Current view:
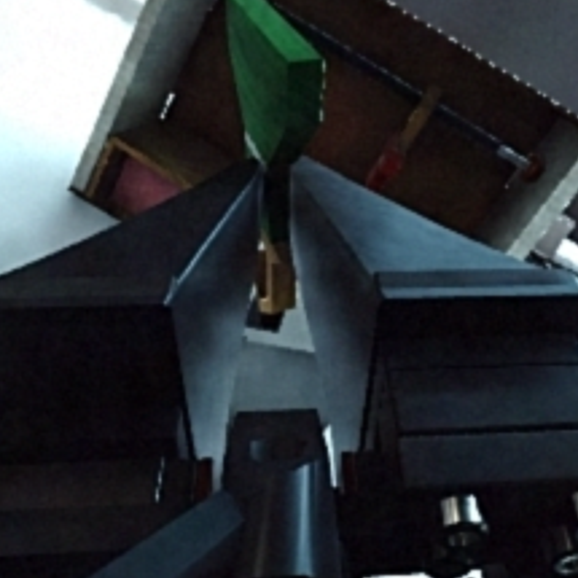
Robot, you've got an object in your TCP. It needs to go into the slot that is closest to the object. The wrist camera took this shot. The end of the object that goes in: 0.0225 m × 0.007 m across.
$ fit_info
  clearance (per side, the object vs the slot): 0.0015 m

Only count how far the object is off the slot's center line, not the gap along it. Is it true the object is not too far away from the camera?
Yes

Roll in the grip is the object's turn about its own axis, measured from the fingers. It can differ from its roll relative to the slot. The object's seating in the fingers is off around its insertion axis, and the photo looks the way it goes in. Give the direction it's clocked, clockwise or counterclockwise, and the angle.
counterclockwise, 18°

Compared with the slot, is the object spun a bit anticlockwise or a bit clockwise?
anticlockwise
